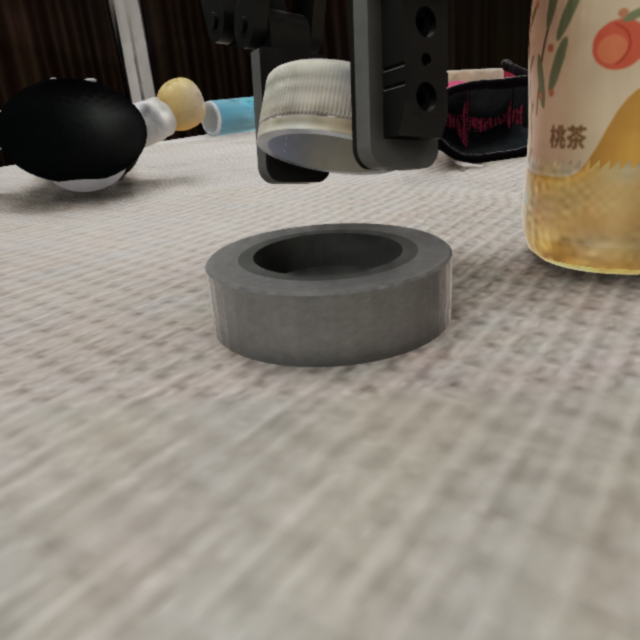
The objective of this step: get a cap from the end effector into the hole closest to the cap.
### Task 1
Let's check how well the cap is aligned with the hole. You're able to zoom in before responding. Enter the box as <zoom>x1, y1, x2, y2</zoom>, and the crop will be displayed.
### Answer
<zoom>240, 40, 500, 300</zoom>
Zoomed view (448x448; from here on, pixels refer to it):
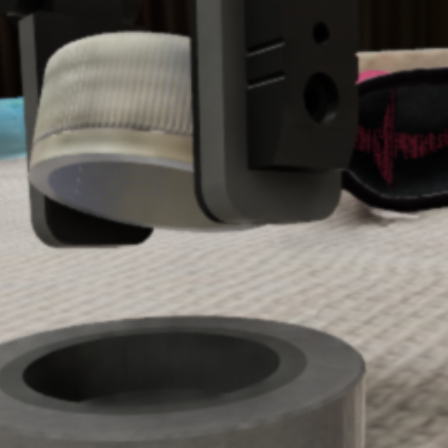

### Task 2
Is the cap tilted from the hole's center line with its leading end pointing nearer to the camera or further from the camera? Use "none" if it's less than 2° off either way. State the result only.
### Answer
nearer

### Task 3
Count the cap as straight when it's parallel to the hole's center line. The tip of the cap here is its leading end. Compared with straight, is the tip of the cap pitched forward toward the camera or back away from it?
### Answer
The tip is pitched forward toward the camera.

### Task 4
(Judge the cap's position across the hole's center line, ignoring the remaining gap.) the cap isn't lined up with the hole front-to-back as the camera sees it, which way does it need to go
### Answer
forward, toward the camera

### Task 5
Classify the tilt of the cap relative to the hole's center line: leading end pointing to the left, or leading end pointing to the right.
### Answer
left

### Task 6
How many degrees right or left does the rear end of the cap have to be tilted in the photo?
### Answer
11° left.

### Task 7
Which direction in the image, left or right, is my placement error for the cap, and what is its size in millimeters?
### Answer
Right, 2 mm

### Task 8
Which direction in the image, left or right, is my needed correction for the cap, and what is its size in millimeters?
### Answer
Left, 2 mm

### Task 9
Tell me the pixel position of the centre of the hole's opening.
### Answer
(150, 364)

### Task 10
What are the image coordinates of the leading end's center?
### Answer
(154, 197)

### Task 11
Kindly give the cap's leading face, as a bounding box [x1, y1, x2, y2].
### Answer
[28, 153, 281, 233]

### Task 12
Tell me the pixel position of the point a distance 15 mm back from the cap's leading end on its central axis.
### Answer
(168, 103)

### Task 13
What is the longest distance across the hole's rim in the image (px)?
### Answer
258 px

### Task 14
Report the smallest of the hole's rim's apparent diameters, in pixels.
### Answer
71 px

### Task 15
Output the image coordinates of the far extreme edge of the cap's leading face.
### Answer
(146, 227)

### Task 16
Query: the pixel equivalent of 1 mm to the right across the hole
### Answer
6.1

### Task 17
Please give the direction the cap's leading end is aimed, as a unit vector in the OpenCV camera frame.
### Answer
[-0.14, 0.99, 0.00]

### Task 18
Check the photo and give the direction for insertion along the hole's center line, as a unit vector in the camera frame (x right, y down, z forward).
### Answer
[0.06, 0.92, 0.38]

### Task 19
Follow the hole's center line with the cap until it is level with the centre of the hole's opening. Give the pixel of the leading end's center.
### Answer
(163, 358)

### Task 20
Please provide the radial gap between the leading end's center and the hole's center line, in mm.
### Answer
4 mm

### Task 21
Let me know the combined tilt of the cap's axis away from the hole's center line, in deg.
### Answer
25°
